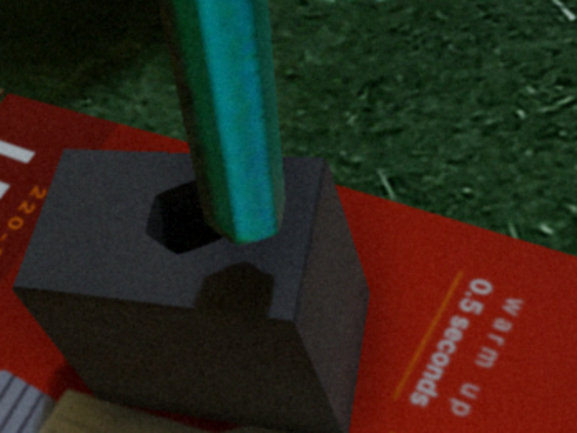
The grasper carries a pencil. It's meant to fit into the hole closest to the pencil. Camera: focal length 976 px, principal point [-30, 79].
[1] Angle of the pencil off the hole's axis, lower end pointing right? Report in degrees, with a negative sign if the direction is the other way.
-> -7

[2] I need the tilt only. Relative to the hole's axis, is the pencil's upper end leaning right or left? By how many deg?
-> 7° right

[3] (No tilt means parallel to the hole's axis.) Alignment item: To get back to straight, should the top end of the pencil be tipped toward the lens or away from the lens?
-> The top end should be tipped 7° away from the lens.

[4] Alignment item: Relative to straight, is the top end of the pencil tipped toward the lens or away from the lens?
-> The top end is tipped 7° toward the lens.

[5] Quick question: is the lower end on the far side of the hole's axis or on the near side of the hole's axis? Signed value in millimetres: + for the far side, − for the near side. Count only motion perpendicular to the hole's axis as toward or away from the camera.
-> -8

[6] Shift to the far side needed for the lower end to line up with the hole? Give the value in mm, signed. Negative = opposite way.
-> 8

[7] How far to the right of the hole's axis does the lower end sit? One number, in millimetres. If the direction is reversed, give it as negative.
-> 5

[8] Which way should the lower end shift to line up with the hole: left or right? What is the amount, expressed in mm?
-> 5 mm left

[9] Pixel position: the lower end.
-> [245, 213]

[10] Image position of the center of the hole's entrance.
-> [187, 216]

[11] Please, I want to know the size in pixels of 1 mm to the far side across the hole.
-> 7.7

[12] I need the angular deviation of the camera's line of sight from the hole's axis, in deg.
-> 38

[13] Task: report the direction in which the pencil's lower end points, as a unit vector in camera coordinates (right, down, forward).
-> [0.29, 0.61, 0.74]

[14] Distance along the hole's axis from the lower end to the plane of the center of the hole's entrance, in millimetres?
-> 7 mm

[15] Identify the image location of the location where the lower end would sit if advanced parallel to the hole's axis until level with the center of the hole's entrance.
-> [263, 254]

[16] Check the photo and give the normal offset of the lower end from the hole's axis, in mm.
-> 10
